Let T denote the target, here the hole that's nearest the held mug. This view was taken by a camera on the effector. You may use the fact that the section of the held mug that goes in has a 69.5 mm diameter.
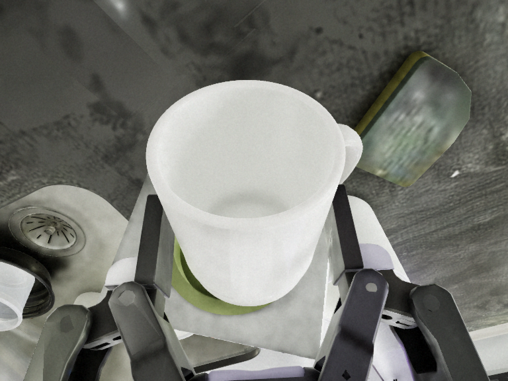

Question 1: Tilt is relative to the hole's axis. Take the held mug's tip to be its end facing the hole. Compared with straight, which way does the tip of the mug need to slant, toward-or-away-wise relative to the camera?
Away from the camera
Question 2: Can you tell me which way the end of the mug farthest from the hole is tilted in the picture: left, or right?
Right
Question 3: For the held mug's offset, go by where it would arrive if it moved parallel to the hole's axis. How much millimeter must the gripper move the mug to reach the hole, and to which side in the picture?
9 mm to the left
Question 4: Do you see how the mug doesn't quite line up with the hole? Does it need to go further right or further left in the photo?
It needs to go further left.
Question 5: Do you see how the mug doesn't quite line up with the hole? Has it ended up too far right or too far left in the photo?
It's ended up too far right.
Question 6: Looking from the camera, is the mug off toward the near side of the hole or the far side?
Near side
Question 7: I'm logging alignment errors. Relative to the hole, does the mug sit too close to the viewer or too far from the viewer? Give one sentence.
It sits too close to the viewer.
